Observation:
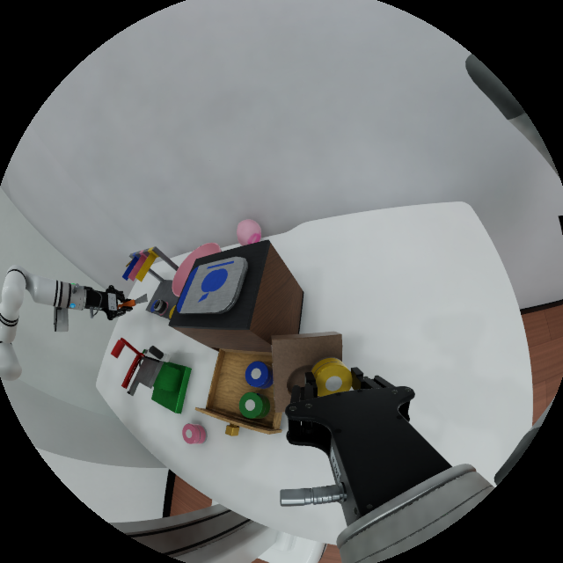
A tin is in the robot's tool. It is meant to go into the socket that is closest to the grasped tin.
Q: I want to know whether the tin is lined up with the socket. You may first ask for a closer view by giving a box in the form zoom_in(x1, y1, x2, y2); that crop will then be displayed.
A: zoom_in(270, 320, 400, 450)
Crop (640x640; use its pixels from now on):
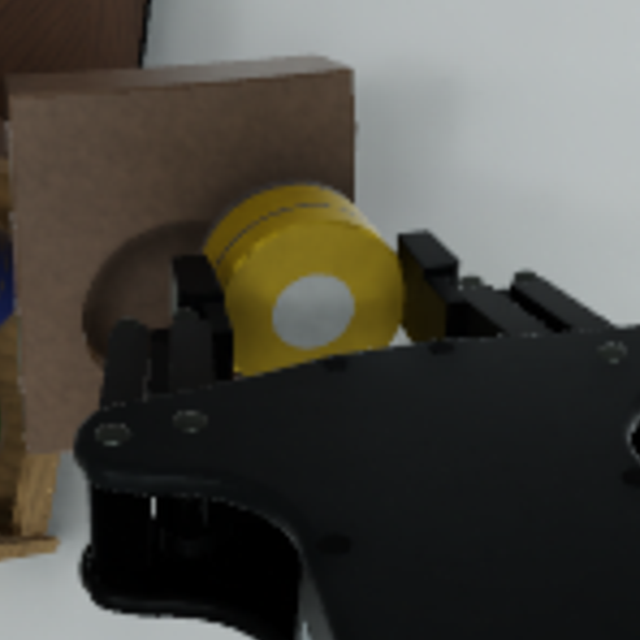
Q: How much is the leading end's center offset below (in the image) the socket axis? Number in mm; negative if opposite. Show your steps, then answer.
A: Leading end at (284, 260), socket at (183, 314)
Gap along the axis ≈ 3.9 mm
Pushed straight in, it lands at (279, 254)
Its miss has a component of 51.6 px up in the image
Scale that way ≈ 4.16 px/mm
Offset = 51.6 / 4.16 = 12.4 mm
So: -12.4
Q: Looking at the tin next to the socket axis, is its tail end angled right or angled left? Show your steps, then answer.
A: Leading end at (284, 260)
20 mm back along its center line: (305, 297)
If it were straight, that would be at (314, 292)
The difference has a component of 8.8 px left
At about 4.83 px/mm, that's 8.8 / 4.83 = 1.8 mm
Its tail end leans asin(1.8 / 20) = 5° that way, so its leading end points right
So: left
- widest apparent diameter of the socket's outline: 202 px
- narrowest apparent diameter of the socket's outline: 174 px
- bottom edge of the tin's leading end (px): (279, 336)
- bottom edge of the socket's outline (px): (180, 400)
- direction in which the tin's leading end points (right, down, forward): [0.01, 0.05, 1.00]
